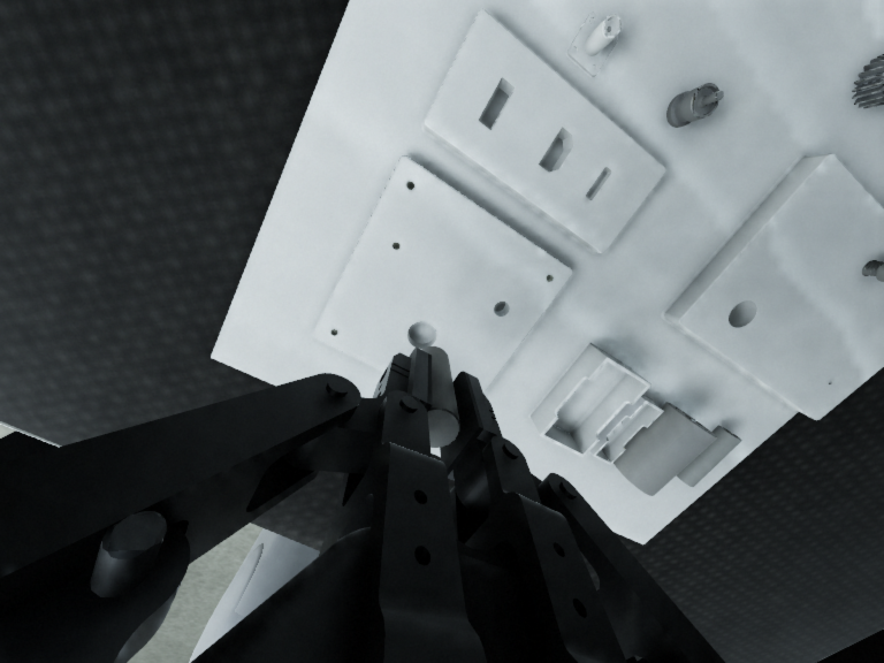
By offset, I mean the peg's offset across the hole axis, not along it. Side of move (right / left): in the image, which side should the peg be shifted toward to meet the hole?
Left

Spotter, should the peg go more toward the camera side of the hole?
No
